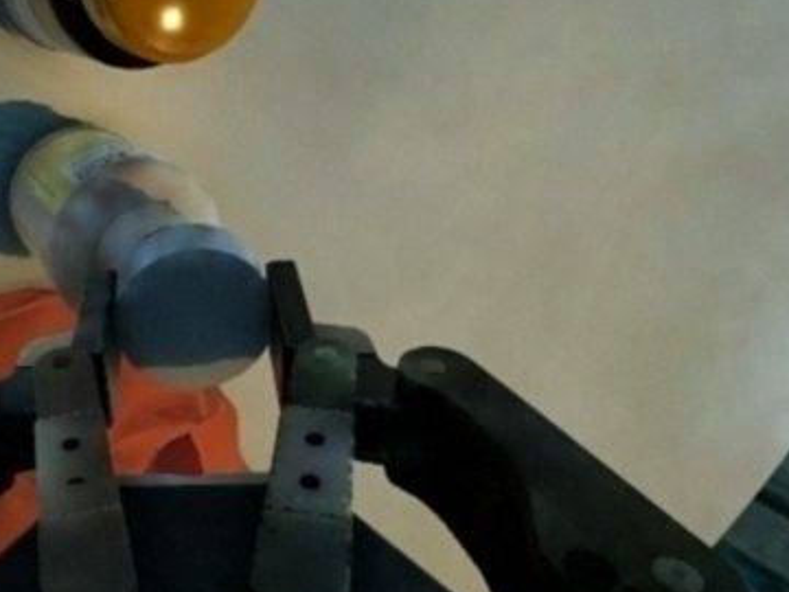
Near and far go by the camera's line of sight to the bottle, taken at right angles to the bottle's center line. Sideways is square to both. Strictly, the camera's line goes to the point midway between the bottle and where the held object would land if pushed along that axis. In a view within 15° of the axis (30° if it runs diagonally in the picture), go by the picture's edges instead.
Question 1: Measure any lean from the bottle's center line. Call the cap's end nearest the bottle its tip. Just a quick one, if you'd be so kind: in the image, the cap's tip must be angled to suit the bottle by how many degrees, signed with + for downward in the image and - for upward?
+16°
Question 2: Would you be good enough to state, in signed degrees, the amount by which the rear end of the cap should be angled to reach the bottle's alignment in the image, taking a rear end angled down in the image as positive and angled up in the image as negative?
-16°
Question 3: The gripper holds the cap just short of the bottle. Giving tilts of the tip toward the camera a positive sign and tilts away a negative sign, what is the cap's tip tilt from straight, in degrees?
-10°
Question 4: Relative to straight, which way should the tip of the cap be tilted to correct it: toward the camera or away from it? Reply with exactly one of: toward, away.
toward
